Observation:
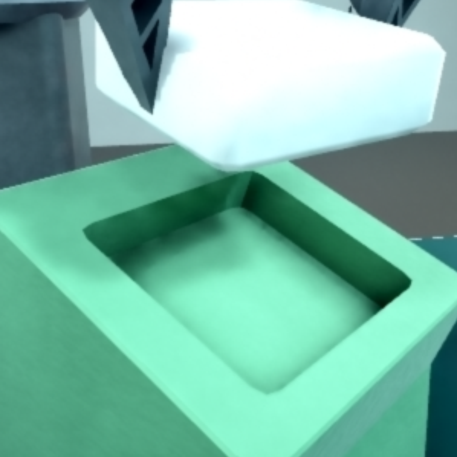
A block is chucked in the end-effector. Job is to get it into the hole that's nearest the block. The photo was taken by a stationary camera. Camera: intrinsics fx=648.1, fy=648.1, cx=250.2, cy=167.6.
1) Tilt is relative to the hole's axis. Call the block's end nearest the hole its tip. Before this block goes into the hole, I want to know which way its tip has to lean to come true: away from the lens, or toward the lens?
Away from the lens

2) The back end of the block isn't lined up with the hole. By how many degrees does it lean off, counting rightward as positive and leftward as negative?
-12°

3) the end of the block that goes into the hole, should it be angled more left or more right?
left

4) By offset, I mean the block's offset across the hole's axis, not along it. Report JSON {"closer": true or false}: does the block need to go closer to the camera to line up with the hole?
{"closer": true}

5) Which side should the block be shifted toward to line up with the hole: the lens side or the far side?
the lens side

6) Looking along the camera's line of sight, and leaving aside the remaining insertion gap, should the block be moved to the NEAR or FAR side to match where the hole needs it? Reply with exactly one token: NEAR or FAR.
NEAR

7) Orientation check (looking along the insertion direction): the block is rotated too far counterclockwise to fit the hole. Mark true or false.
False

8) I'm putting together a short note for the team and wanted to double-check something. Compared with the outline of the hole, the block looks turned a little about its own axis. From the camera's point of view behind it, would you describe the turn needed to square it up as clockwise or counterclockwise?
Counterclockwise

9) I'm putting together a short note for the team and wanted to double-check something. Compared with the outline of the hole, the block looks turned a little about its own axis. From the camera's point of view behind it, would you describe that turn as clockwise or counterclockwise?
Clockwise

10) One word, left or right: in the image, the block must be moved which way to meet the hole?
right
